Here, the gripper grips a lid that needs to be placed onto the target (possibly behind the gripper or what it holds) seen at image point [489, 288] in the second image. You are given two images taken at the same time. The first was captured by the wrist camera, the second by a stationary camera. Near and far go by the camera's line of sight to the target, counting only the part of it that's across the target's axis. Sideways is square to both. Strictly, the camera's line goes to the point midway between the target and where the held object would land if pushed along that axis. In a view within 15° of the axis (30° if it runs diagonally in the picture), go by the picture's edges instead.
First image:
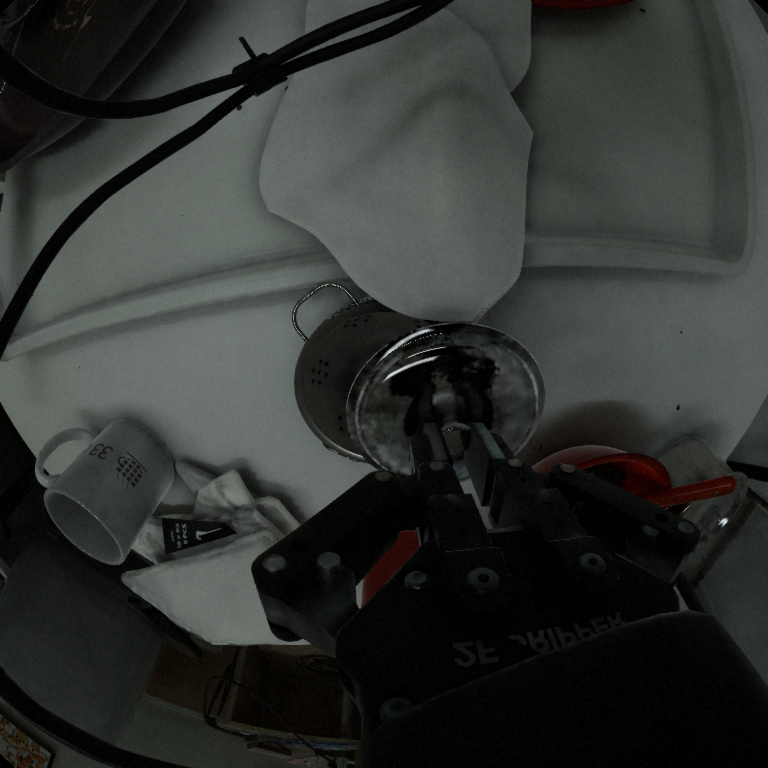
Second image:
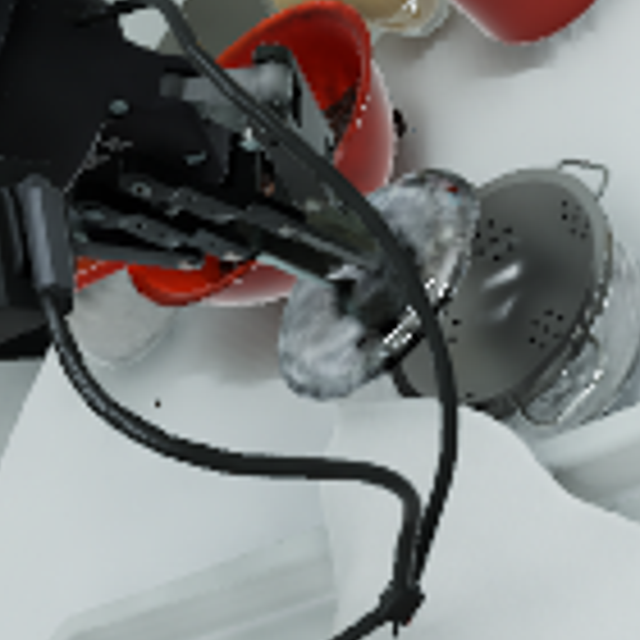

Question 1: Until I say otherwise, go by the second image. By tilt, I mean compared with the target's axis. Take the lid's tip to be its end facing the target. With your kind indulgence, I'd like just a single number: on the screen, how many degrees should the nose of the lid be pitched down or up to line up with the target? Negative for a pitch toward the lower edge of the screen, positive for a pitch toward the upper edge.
+3°
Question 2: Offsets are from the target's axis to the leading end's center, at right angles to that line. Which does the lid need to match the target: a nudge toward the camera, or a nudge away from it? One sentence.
It needs a nudge toward the camera.
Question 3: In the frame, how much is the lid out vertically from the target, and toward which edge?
22 mm, toward the bottom edge
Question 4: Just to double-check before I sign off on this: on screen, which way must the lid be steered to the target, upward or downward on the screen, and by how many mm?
Upward, 22 mm
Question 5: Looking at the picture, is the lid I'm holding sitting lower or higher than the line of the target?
lower
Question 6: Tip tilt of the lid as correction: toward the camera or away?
As correction, the tip should be tilted 6° away from the camera.
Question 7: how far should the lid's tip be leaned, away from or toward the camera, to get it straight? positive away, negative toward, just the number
+6°
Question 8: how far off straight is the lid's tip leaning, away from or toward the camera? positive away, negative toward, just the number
-6°
